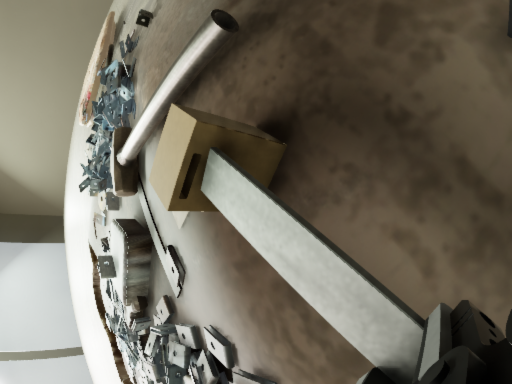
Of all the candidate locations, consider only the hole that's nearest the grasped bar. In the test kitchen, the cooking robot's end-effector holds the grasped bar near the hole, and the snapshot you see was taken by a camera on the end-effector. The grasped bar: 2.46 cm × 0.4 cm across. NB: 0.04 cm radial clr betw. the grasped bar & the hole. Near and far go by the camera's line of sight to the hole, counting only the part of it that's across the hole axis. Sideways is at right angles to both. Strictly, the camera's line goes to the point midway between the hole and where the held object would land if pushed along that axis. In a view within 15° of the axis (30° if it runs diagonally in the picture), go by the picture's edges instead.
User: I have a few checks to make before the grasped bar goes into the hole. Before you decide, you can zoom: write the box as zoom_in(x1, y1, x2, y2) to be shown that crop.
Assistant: zoom_in(130, 130, 340, 340)
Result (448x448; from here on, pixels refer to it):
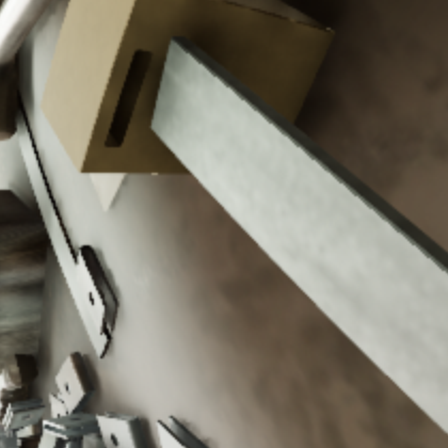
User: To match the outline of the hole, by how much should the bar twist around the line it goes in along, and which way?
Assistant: Clockwise, 9.5°.
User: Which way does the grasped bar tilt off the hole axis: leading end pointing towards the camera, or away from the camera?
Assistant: Towards
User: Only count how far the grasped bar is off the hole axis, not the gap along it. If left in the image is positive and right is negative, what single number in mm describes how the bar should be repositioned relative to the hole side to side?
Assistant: +9.4 mm
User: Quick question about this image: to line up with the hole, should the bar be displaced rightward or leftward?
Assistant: It should be displaced leftward.
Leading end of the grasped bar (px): [166, 82]
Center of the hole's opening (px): [127, 100]
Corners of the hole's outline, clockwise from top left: [135, 49], [153, 51], [121, 147], [103, 146]
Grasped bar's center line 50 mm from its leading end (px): [306, 216]
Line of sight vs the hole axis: 37.8 degrees
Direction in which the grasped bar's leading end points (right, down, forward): [-0.61, -0.53, 0.58]
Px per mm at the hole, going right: 4.3
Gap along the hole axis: 1.2 mm
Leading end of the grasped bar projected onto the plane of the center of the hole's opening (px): [164, 80]
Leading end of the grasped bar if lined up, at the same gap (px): [129, 102]
